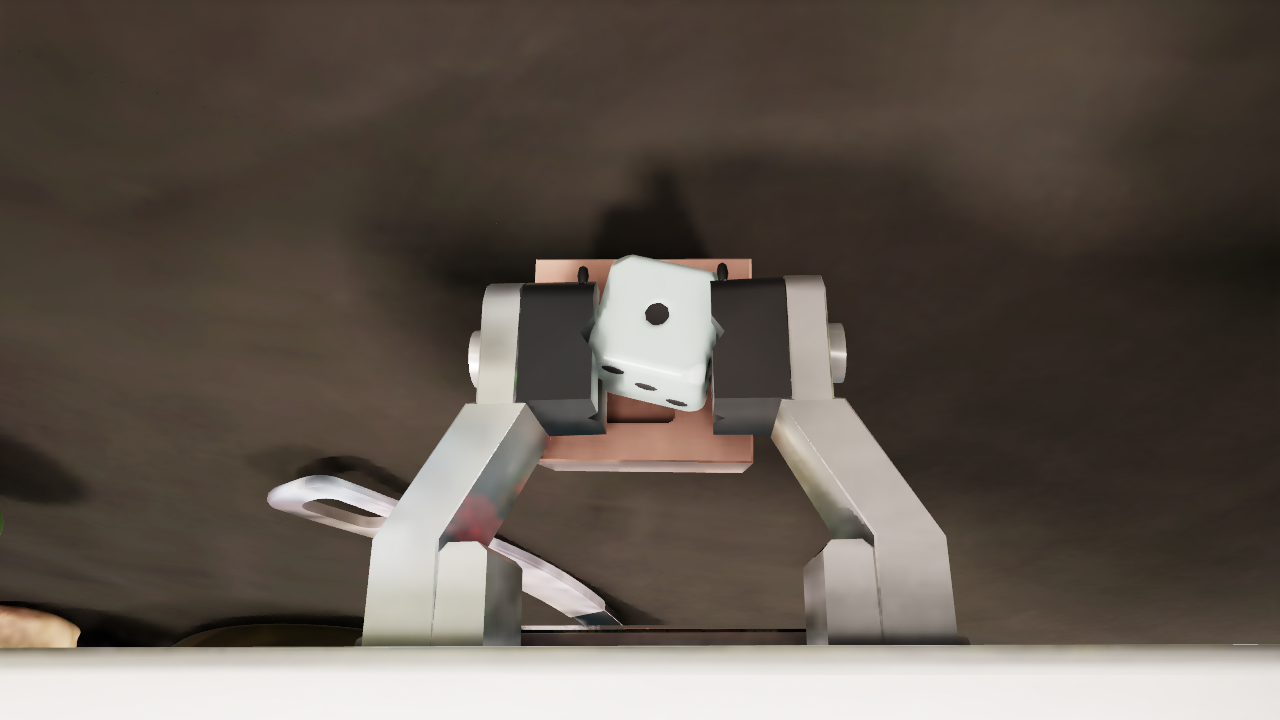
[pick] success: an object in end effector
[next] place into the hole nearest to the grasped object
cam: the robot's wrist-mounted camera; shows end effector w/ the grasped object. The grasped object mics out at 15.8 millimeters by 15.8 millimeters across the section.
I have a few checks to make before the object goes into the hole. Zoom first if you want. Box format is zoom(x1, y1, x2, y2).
zoom(540, 170, 850, 480)
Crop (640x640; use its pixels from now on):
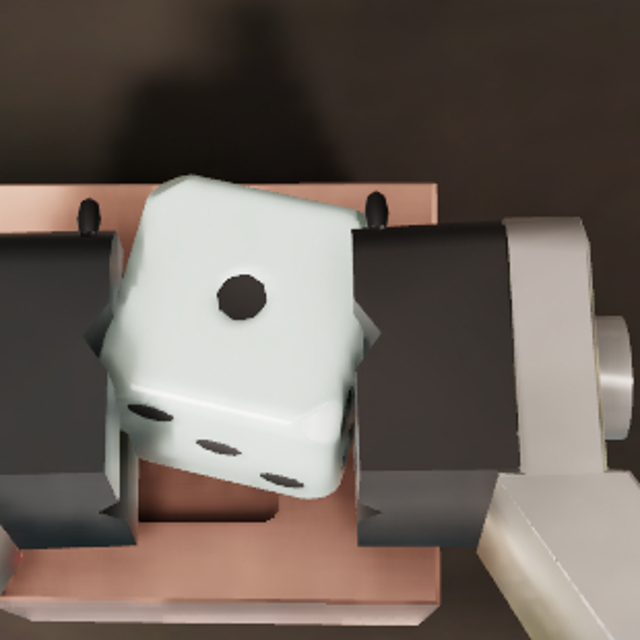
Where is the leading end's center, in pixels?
(253, 380)
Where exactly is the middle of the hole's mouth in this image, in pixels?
(169, 411)
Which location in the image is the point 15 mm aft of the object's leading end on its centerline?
(242, 300)
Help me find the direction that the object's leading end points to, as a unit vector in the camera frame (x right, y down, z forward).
[0.07, 0.33, 0.94]
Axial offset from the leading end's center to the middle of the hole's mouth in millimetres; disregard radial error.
Hard to tell from nearly end-on: about 3 to 18 mm. A side view would help.
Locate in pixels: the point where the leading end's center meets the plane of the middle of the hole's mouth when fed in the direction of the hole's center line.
(256, 399)
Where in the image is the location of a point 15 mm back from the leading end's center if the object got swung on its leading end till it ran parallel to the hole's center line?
(246, 335)
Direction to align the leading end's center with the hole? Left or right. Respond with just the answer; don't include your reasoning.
left
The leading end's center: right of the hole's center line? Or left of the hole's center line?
right
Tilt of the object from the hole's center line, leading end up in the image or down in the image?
down
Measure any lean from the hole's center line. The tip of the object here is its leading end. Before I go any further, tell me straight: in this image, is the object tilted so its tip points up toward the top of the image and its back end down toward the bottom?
No
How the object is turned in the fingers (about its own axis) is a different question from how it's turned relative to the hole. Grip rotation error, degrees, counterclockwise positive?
-15°
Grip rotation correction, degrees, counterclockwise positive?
+15°
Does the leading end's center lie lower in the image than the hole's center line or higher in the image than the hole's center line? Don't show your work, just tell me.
higher
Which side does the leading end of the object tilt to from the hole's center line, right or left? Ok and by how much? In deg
right, 1°
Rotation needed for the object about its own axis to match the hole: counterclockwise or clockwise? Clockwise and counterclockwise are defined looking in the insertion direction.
counterclockwise
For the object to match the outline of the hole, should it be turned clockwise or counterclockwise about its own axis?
counterclockwise
